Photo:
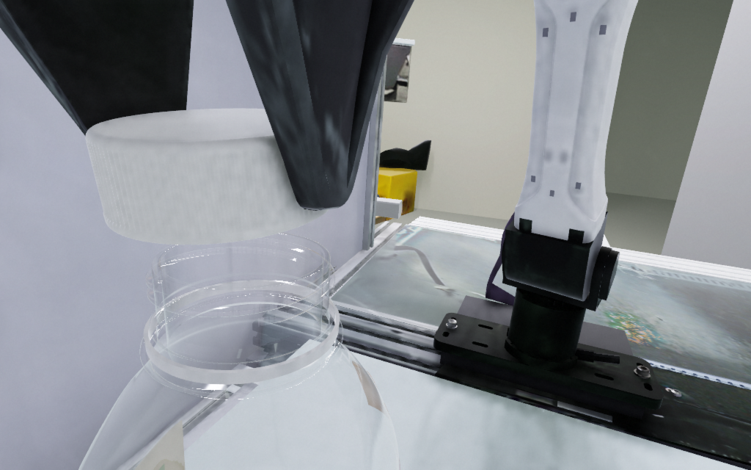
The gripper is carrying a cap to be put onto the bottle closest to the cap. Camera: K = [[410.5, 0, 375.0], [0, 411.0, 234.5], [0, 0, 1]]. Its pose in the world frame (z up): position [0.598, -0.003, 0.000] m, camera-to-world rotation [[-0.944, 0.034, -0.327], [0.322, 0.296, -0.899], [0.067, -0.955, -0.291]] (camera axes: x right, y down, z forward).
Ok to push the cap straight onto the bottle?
Not yet. Tilt the cap's tail end 5° right and 5° away from the camera, pivoting on its lower end. Shift the cap 3 mm right and 4 mm away from the camera. Then slide it straight on.
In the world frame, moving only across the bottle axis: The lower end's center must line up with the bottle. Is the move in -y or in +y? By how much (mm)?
4 mm -y
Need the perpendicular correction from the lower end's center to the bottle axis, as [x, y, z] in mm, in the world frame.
[-3.2, -3.5, 0.0]
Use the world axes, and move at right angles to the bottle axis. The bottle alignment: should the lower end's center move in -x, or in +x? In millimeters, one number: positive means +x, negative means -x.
-3
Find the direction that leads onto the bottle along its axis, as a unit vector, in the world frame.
[0.00, 0.00, -1.00]
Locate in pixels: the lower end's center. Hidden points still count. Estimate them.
(229, 201)
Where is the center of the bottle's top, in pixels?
(246, 254)
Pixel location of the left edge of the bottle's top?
(151, 258)
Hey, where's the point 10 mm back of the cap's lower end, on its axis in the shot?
(222, 151)
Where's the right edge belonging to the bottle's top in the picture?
(329, 250)
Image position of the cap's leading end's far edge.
(228, 174)
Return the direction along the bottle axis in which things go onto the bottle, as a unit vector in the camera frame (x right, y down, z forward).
[-0.07, 0.95, 0.29]
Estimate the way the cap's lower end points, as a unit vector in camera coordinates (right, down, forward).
[-0.01, 0.92, 0.40]
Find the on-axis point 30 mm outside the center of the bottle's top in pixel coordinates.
(242, 113)
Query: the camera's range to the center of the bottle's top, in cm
9.6 cm
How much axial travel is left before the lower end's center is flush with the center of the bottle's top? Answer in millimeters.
13 mm
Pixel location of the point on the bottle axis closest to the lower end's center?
(244, 197)
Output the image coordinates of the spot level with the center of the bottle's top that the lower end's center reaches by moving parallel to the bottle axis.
(231, 260)
